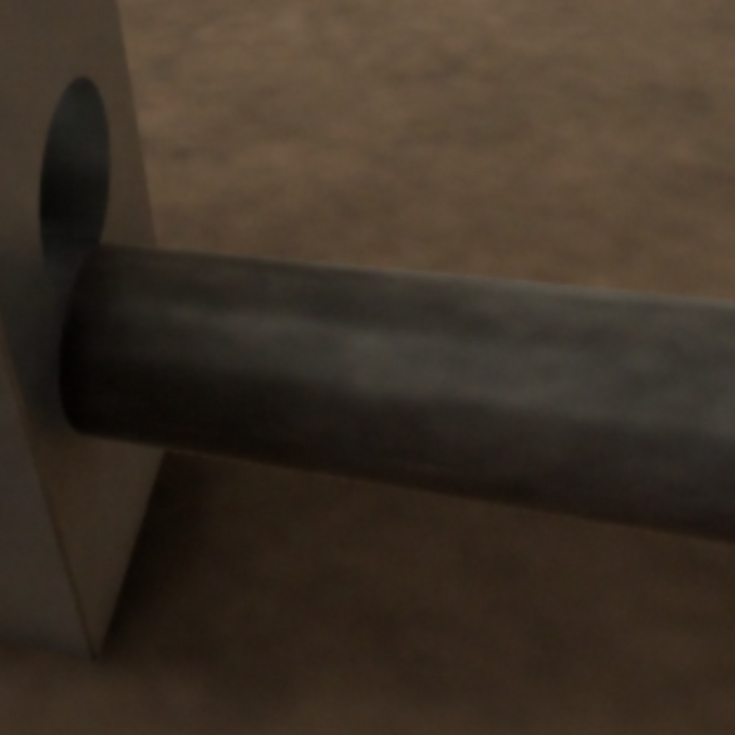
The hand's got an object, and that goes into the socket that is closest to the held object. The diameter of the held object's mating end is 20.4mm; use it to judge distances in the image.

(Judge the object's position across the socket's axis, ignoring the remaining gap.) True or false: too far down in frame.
True

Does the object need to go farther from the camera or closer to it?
Closer to the camera, by 6.5 mm.

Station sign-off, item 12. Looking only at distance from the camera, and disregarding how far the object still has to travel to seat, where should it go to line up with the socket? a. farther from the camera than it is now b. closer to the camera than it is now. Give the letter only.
b

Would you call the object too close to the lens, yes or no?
No
